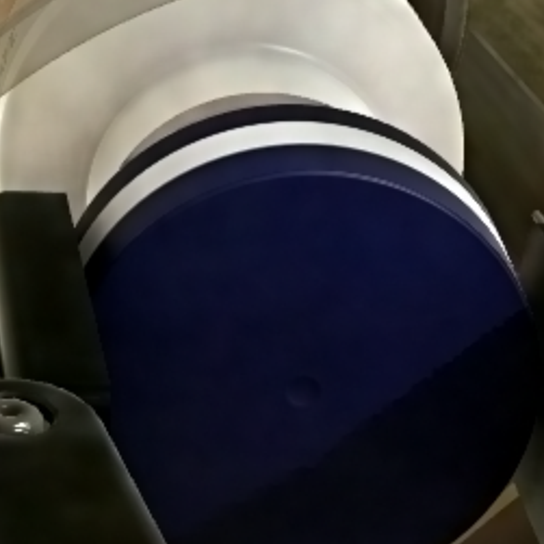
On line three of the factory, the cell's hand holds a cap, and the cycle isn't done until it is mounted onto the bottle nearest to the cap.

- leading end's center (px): (279,316)
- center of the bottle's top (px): (257,246)
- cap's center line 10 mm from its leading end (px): (296,371)
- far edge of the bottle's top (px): (302,386)
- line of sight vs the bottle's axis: 26.0 degrees
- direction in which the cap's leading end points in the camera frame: [0.00, -0.29, 0.96]
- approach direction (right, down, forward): [-0.01, -0.28, 0.96]
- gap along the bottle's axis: 0.018 m
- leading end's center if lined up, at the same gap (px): (285,332)
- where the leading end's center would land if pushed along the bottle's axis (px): (251,231)
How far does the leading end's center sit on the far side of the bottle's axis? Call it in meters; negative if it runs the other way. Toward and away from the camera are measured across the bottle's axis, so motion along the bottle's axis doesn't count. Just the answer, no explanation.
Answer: -0.002
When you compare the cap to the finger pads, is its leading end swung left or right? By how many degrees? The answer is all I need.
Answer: right, 1.0 degrees
